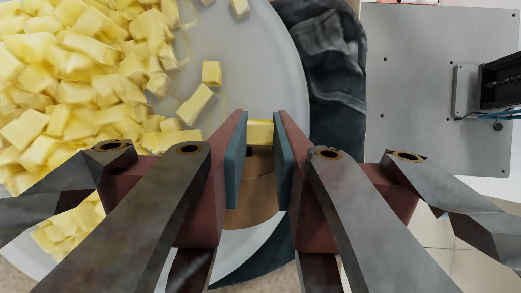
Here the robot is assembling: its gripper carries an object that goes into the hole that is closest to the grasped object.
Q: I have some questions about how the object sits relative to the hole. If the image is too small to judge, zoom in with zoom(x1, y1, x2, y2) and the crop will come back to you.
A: zoom(180, 70, 330, 220)
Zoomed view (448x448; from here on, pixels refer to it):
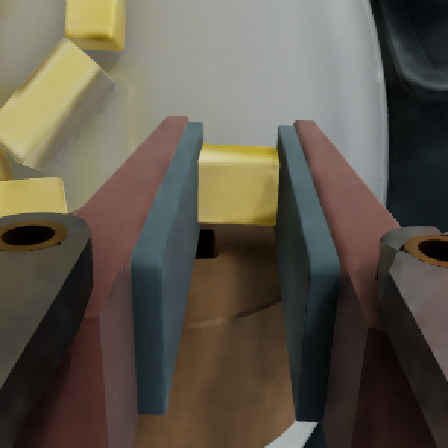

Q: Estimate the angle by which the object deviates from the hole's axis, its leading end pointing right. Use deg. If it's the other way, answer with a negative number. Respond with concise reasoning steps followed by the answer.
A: Leading end at (232, 213)
10 mm back along its center line: (236, 162)
If it were straight, that would be at (231, 162)
The difference has a component of 4.3 px right
At about 5.37 px/mm, that's 4.3 / 5.37 = 0.8 mm
Its back end leans asin(0.8 / 10) = 5° that way, so its leading end points left
So: -5

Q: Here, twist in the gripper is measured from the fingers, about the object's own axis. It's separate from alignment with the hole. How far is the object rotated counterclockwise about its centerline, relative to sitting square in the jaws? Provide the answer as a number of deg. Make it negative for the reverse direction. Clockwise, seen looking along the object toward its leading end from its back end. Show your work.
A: Across its leading end, its midline runs from (180, 211) to (282, 214)
Square in the fingers, that would run from (181, 209) to (283, 216)
So it's rolled about 7° counterclockwise
So: 7

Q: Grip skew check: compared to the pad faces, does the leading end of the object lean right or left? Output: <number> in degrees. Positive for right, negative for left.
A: -2

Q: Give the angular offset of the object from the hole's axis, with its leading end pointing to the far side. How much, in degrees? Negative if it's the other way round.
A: -1

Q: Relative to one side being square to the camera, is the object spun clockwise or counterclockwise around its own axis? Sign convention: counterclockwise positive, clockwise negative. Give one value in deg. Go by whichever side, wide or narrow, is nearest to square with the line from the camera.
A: 7

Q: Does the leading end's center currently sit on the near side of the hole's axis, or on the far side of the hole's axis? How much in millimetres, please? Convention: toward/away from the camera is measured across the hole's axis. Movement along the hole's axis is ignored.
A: near side, 4.8 mm
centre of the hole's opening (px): (164, 245)
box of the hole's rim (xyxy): [108, 228, 219, 263]
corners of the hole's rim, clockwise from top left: (114, 233), (213, 228), (219, 257), (108, 263)
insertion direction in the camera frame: [0.00, 0.92, 0.39]
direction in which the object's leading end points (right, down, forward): [-0.08, 0.93, 0.37]
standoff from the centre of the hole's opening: 8.4 mm
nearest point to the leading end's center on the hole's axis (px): (162, 206)
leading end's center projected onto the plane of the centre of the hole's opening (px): (232, 252)
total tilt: 5°
